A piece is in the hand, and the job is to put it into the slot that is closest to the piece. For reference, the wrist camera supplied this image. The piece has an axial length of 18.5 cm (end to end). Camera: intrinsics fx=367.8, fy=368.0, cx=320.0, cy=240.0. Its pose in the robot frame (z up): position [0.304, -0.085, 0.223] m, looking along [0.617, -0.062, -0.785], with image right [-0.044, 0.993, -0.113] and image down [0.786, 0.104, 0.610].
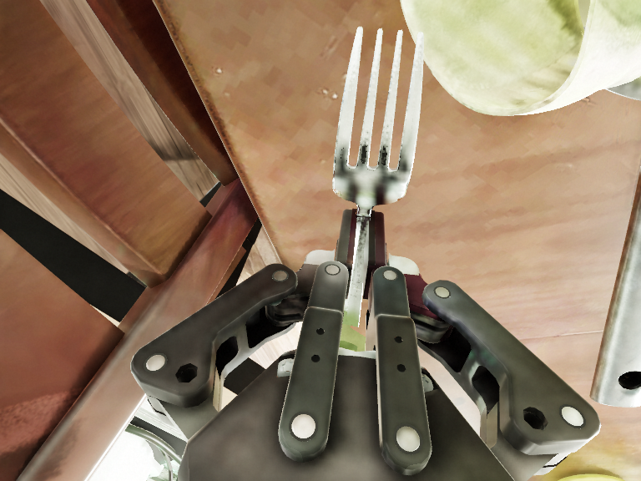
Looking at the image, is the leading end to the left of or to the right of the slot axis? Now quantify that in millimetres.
0 mm
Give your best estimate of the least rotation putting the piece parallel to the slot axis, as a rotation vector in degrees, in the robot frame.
[0, -15, 0]
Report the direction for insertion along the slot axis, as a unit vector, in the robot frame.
[1.00, 0.00, 0.00]
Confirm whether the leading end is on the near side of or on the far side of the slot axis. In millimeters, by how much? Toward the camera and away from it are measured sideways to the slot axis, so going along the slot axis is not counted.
0 mm
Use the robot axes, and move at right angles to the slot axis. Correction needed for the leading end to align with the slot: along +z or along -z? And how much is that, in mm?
0 mm
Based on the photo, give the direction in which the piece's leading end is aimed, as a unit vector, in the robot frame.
[0.97, 0.00, -0.26]
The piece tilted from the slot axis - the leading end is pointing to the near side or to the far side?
far side
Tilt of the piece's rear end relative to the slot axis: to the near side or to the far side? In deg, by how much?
near side, 15 degrees
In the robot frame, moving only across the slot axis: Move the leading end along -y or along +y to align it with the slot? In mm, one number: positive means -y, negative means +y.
0
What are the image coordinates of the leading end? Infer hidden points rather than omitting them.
[345, 324]
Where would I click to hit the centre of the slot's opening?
[342, 344]
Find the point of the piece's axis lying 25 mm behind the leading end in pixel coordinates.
[348, 307]
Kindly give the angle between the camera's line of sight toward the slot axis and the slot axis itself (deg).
37 degrees
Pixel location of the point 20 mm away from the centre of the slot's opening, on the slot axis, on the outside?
[344, 326]
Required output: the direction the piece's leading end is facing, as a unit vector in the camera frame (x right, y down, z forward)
[-0.01, 0.60, 0.80]
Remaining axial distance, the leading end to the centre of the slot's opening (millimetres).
23 mm
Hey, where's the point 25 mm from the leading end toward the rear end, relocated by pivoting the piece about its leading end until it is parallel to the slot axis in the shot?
[348, 298]
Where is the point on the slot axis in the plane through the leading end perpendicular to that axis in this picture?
[345, 324]
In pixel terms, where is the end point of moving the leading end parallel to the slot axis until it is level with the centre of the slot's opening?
[342, 344]
